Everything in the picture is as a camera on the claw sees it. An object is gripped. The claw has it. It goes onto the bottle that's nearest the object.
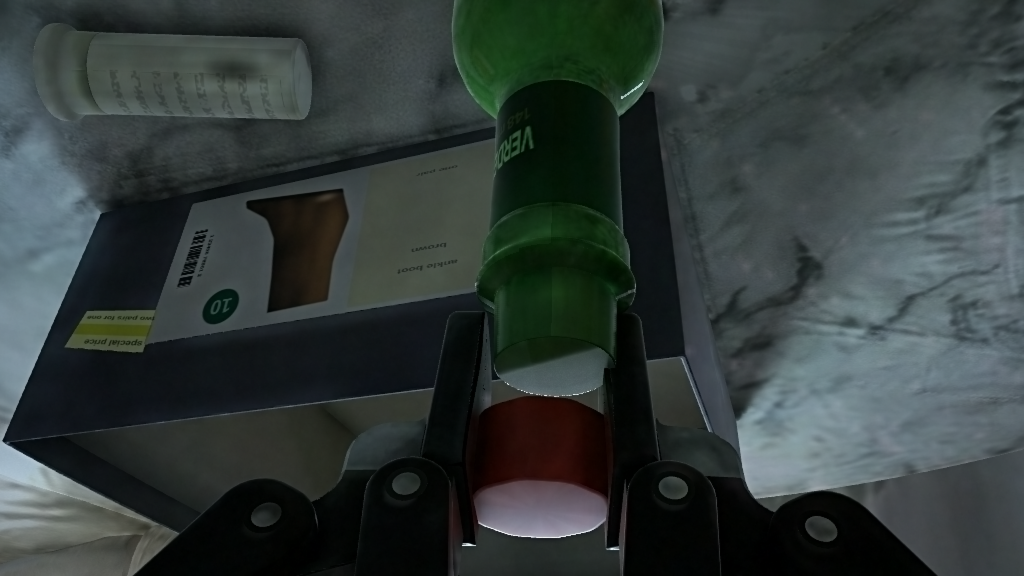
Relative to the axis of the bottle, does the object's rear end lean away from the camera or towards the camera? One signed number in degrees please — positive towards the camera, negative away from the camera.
5
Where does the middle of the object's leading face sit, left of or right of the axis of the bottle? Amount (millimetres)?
1.9 mm left
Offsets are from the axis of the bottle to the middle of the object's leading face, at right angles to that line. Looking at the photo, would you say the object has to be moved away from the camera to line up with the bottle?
No
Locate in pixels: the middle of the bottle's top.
(554, 368)
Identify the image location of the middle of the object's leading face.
(541, 430)
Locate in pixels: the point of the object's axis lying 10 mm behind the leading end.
(540, 485)
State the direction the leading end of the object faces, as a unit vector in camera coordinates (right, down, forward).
[0.04, -0.77, 0.64]
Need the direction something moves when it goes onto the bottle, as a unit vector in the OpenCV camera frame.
[0.04, -0.82, 0.57]
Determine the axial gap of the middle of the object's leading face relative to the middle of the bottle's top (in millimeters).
6.6
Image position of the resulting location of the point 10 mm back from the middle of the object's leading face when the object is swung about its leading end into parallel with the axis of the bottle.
(540, 487)
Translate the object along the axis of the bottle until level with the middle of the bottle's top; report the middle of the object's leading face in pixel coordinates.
(542, 396)
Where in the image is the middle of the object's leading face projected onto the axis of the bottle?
(553, 404)
